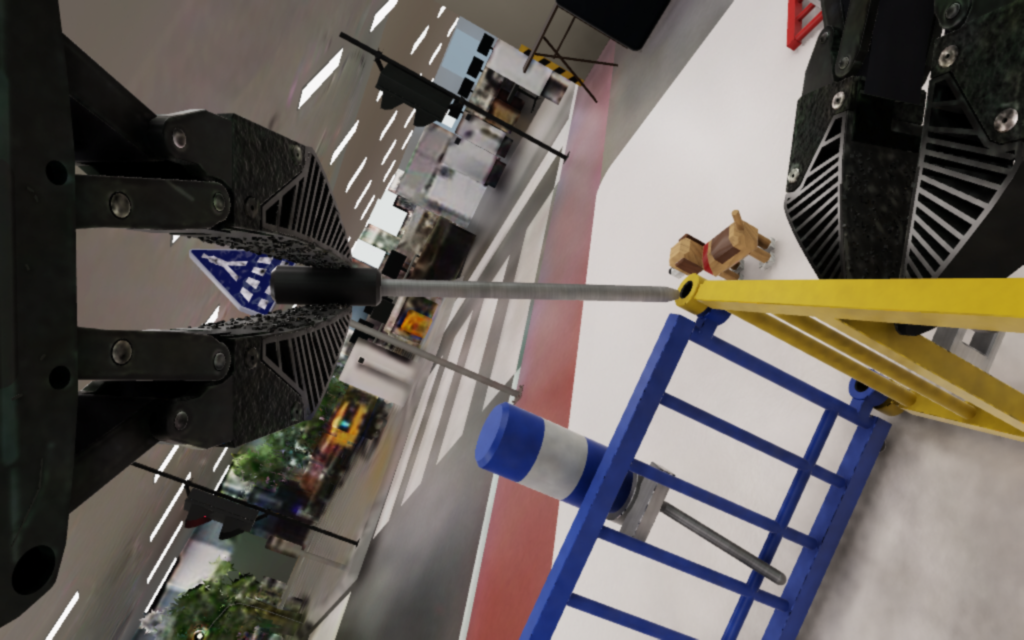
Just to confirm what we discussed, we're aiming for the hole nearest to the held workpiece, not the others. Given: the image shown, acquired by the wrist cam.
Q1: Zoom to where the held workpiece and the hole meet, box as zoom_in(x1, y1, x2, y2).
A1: zoom_in(600, 220, 710, 330)
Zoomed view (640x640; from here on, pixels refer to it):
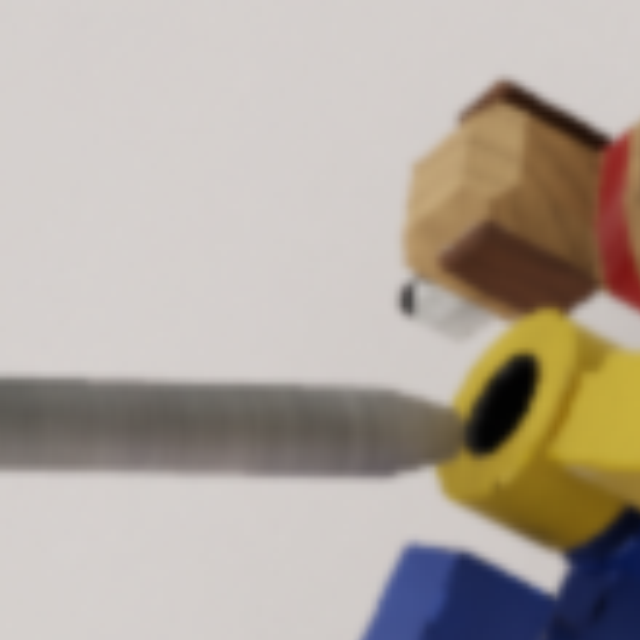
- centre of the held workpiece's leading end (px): (453, 434)
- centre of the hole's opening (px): (501, 405)
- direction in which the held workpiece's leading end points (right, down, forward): [0.98, 0.01, 0.20]
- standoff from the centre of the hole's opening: 2 mm
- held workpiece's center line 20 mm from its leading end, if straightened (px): (197, 300)
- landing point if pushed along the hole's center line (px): (481, 449)
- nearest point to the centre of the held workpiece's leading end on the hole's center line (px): (473, 390)
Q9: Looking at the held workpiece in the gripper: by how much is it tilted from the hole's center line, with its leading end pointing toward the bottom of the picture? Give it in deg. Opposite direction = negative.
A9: -24
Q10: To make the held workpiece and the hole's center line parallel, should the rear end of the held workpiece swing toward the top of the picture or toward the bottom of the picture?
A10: up
